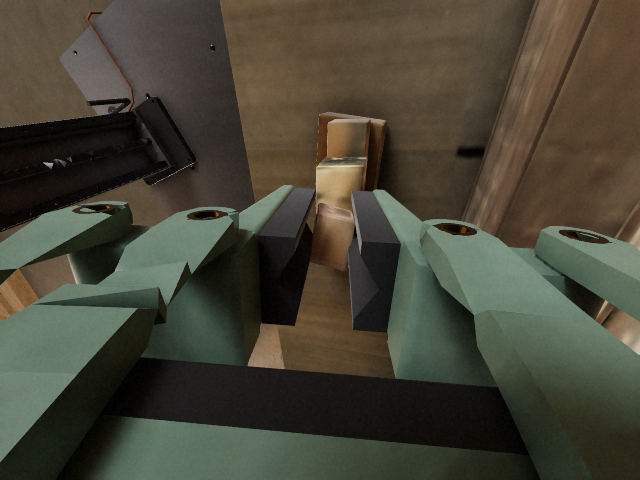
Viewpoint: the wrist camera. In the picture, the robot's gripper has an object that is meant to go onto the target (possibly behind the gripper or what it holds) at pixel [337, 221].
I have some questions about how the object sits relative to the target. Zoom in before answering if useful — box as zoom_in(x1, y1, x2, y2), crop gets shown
zoom_in(230, 130, 400, 300)
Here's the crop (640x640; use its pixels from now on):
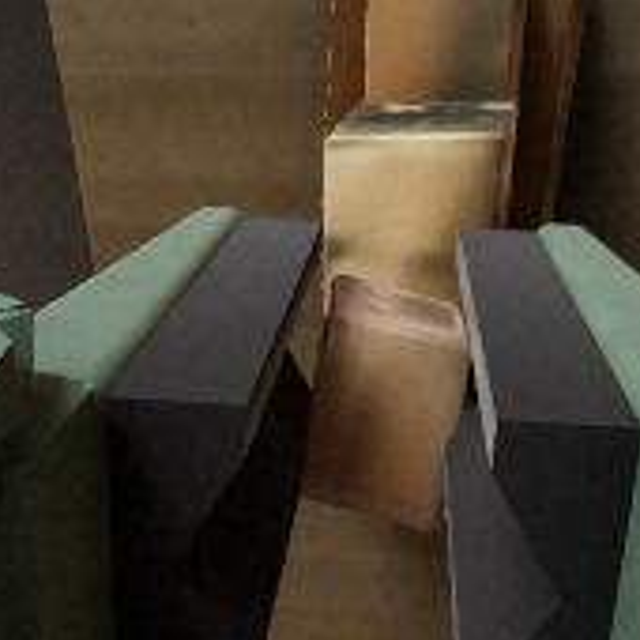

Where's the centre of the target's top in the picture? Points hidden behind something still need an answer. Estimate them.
[403, 343]

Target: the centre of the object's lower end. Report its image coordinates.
[386, 379]

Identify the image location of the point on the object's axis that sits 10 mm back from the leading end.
[383, 418]

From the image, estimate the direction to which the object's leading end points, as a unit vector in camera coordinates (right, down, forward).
[0.07, -0.40, 0.92]

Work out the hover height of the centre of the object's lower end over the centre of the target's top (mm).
9

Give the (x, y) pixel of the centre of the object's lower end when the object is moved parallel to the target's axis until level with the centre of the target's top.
[403, 343]

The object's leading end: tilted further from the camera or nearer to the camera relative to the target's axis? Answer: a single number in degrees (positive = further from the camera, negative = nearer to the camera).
10.2

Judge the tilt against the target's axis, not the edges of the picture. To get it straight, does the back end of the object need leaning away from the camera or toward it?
Away from the camera

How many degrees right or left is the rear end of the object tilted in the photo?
7.3° right.

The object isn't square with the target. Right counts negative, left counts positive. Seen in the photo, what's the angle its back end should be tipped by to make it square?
7.3°
